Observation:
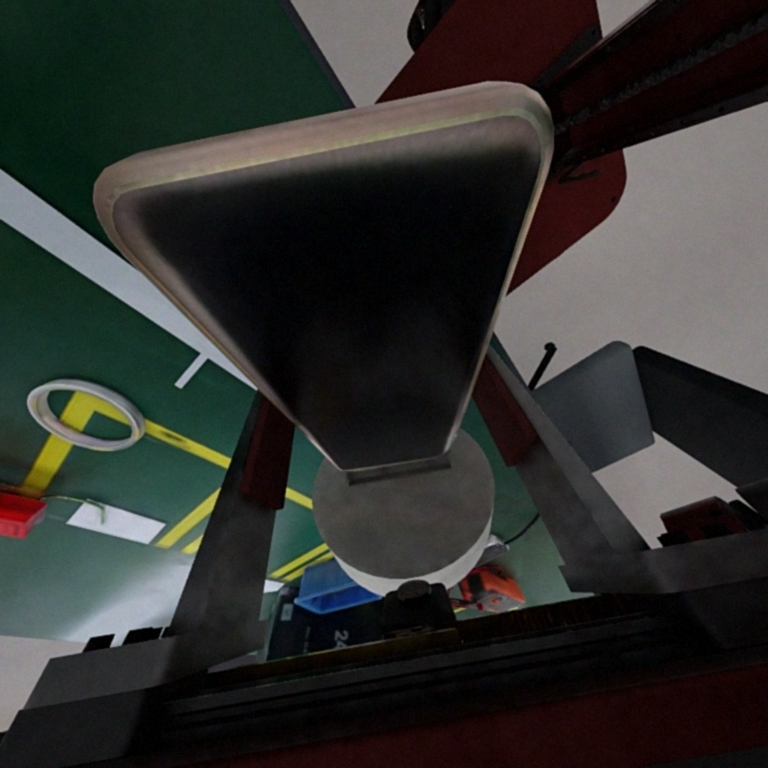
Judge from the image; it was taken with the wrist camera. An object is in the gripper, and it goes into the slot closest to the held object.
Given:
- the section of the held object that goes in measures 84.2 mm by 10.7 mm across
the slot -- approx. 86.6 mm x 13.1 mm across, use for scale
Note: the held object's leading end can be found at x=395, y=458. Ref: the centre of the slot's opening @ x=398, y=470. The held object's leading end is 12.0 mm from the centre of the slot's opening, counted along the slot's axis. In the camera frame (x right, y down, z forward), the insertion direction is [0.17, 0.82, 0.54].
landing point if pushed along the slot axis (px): x=397, y=468
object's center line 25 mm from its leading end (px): x=392, y=447
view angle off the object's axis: 17.7°
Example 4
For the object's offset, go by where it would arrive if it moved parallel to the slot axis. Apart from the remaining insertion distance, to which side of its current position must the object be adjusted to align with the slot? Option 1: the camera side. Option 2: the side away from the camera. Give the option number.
1
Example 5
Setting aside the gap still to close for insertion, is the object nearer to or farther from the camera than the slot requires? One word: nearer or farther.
farther
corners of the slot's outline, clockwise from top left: x=346, y=472, x=449, y=454, x=454, y=467, x=344, y=486
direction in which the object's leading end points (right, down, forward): [0.12, 0.57, 0.81]
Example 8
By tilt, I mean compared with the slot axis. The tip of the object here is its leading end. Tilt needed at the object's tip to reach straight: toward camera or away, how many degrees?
Toward, 21.9°
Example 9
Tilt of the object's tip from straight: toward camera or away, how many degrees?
Away, 21.9°
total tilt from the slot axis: 21.9°
